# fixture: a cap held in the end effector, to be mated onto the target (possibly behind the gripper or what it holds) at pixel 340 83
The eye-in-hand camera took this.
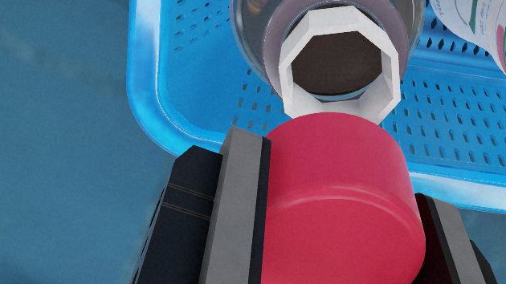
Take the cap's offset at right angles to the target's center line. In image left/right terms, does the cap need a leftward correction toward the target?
No
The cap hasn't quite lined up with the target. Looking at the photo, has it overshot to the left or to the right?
It has overshot to the left.
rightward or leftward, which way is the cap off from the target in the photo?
leftward
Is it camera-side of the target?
No.
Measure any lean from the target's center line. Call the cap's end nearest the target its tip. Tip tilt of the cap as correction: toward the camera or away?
As correction, the tip should be tilted 12° away from the camera.
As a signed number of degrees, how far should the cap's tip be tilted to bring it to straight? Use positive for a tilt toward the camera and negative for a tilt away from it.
-12°
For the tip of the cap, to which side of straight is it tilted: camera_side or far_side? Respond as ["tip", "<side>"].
["tip", "camera_side"]
